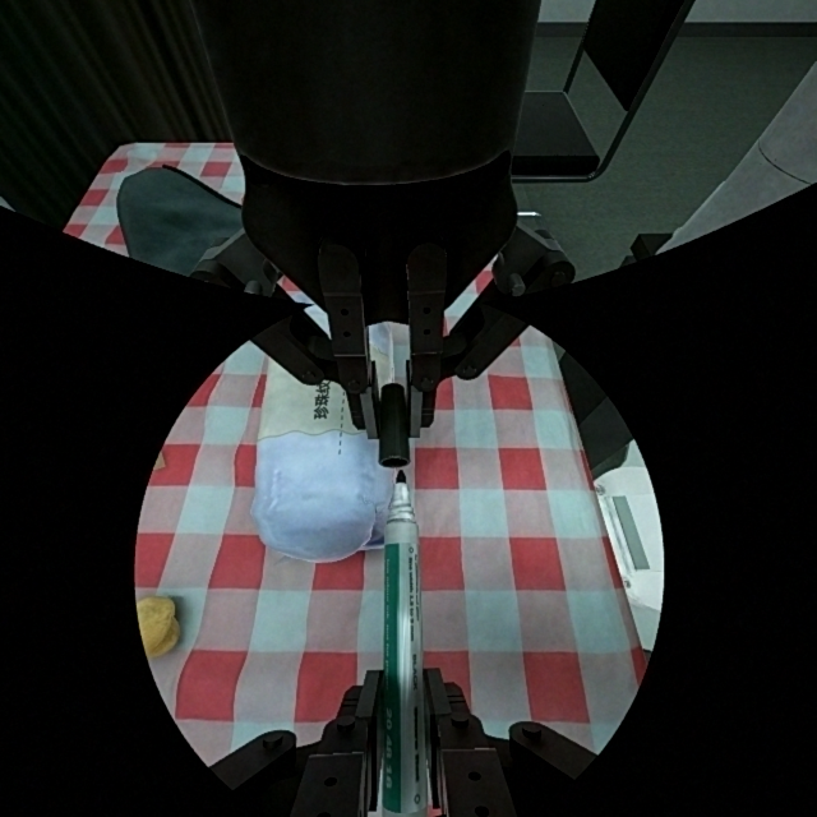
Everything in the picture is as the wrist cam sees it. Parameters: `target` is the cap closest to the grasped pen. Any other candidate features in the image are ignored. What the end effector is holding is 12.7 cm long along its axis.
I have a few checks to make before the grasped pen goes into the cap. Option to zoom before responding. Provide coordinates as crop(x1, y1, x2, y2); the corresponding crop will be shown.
crop(330, 420, 460, 550)
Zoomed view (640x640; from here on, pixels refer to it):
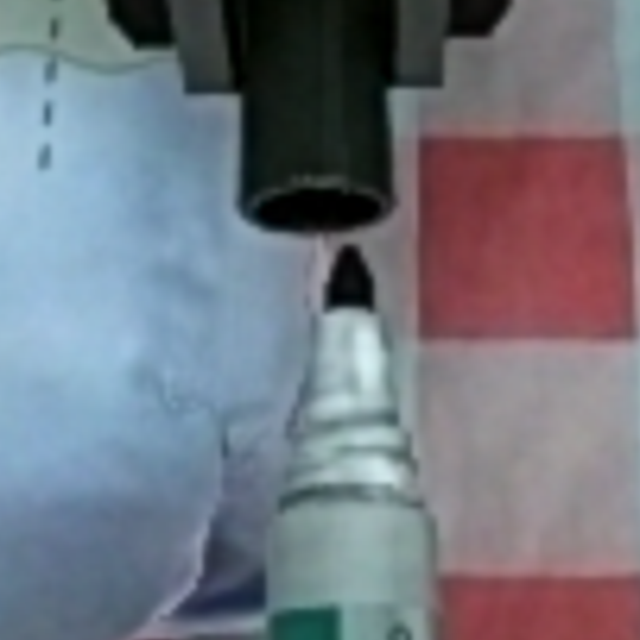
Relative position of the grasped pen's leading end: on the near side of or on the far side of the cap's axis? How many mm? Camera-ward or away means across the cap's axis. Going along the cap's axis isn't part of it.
0 mm
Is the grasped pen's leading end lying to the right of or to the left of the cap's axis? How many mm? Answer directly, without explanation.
Right, 3 mm
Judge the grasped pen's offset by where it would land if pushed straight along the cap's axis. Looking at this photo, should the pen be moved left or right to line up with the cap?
It should be moved left.
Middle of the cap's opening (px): (317, 210)
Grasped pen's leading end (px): (349, 246)
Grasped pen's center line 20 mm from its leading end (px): (352, 446)
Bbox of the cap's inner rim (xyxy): [254, 188, 380, 230]
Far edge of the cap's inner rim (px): (318, 231)
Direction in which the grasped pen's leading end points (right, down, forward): [-0.02, -0.88, 0.48]
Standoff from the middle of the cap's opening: 4 mm
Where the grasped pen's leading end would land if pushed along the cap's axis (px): (348, 209)
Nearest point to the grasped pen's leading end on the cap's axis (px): (318, 247)
